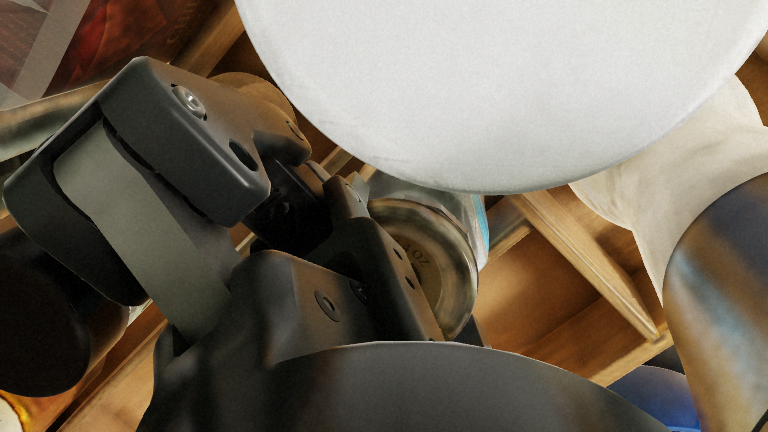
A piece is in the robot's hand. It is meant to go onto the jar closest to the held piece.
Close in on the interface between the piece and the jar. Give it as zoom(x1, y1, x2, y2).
zoom(280, 100, 570, 390)
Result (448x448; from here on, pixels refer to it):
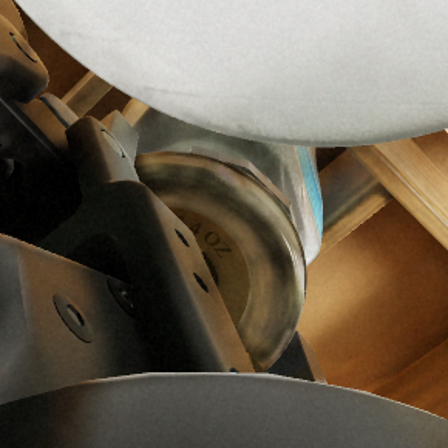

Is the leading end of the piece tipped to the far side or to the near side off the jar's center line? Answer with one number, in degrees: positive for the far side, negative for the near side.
4

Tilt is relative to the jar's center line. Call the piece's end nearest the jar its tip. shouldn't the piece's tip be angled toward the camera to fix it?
yes

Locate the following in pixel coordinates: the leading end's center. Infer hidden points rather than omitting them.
(174, 274)

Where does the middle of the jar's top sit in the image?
(191, 255)

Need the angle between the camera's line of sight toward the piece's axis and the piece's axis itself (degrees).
26°

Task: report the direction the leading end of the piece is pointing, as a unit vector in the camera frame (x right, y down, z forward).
[0.13, -0.33, 0.94]

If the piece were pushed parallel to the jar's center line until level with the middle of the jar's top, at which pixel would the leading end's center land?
(180, 253)
